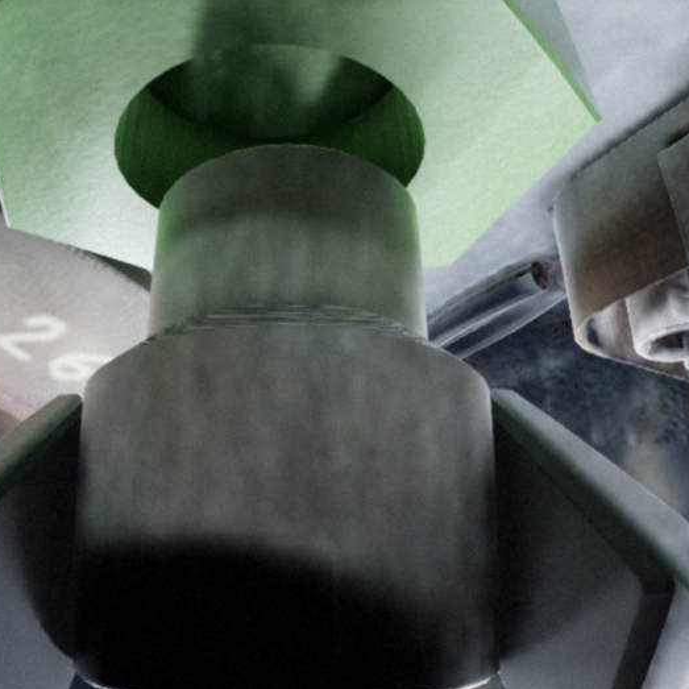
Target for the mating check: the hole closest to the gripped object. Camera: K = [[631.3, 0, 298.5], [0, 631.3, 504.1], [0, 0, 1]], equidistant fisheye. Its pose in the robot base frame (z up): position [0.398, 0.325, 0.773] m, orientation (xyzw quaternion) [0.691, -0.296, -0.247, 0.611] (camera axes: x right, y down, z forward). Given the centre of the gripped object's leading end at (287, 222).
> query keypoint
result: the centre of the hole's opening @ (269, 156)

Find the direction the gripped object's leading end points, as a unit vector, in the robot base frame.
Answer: [0.01, -0.02, -1.00]
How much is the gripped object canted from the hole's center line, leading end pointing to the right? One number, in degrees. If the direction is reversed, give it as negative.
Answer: 1
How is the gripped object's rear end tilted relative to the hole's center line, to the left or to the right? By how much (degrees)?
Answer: 1° left
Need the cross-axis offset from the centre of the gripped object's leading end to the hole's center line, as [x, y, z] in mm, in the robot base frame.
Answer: [5.4, 8.6, 0.0]
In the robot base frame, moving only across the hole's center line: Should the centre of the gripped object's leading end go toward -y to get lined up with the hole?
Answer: No
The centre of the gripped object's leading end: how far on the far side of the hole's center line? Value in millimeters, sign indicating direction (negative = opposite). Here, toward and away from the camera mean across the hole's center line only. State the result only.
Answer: 10
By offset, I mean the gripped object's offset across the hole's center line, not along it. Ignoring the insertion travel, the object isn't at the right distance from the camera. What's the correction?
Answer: Bring it closer to the camera.
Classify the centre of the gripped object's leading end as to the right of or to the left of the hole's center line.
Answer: Right
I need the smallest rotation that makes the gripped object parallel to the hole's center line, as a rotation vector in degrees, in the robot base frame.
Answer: [1, 0, 0]
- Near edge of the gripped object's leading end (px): (288, 139)
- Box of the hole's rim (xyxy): [114, 44, 425, 234]
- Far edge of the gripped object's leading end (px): (287, 281)
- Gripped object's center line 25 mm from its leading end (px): (286, 377)
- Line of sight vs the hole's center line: 51°
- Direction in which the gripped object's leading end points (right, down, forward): [0.00, -0.99, 0.14]
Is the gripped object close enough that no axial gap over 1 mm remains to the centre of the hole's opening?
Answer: No
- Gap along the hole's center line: 5 mm
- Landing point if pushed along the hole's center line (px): (287, 195)
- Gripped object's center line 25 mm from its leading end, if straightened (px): (290, 377)
